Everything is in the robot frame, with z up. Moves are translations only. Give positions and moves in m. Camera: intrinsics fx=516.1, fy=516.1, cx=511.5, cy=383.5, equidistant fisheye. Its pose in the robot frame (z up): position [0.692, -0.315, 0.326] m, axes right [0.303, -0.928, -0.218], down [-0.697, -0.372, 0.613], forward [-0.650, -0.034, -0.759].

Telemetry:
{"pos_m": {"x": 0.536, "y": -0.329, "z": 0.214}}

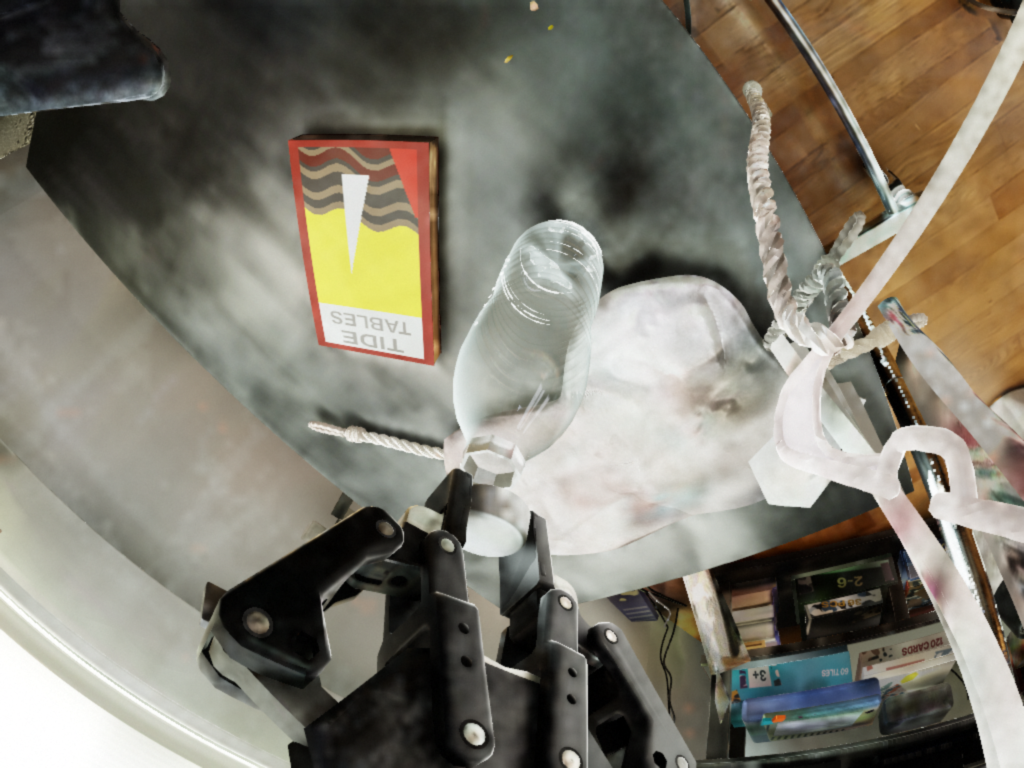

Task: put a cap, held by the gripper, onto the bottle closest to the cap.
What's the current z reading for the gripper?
0.214 m

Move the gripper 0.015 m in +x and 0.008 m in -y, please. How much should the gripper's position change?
{"x": 0.015, "y": -0.008, "z": 0.000}

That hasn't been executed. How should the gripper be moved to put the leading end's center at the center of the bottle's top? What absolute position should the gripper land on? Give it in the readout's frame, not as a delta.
{"x": 0.533, "y": -0.325, "z": 0.195}
